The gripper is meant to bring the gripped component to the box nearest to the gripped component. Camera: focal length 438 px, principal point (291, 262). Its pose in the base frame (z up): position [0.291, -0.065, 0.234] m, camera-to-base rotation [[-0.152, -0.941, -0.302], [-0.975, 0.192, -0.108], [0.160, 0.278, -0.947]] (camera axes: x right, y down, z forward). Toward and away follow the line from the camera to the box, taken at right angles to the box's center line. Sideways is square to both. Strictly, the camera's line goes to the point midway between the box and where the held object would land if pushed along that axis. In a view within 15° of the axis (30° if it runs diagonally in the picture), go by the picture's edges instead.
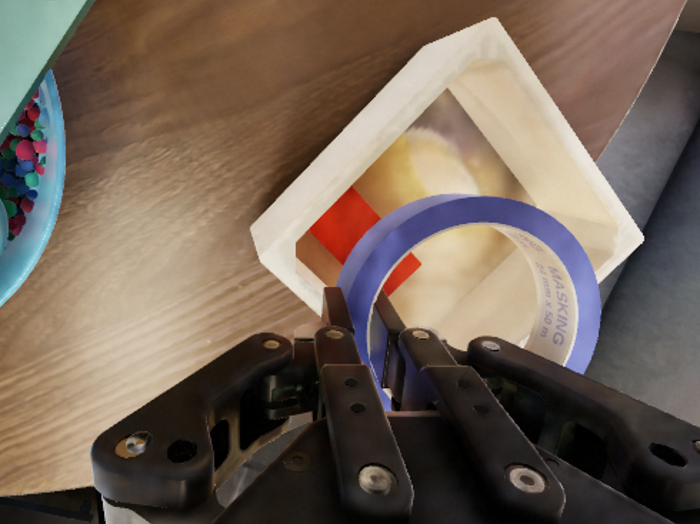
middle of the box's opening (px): (466, 248)
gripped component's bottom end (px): (447, 311)
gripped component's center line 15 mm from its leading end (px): (463, 323)
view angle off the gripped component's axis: 29°
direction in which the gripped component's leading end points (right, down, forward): [-0.07, -0.20, 0.98]
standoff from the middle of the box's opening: 0.0160 m
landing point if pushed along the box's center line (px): (429, 297)
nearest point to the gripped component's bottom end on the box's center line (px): (487, 258)
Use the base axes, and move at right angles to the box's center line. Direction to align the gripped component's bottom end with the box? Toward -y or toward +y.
-y
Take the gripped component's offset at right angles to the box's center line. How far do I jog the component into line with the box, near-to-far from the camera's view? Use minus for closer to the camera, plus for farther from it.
+1.3 mm
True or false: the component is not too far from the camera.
True
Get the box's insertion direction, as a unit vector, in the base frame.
[0.00, 0.00, -1.00]
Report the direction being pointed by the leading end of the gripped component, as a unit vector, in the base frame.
[-0.10, -0.07, -0.99]
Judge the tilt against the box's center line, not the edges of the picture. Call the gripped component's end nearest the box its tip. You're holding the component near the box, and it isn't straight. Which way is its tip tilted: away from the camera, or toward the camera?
away
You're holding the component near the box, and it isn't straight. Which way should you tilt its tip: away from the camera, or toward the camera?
toward
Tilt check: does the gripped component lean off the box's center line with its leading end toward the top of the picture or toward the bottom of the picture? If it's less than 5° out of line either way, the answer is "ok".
ok
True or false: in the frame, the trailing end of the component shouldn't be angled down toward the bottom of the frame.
False
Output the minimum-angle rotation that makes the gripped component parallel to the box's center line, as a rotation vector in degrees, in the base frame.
[4, -6, 0]
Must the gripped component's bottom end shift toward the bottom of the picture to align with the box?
no
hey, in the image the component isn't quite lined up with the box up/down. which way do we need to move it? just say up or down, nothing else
up
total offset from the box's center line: 0.0267 m
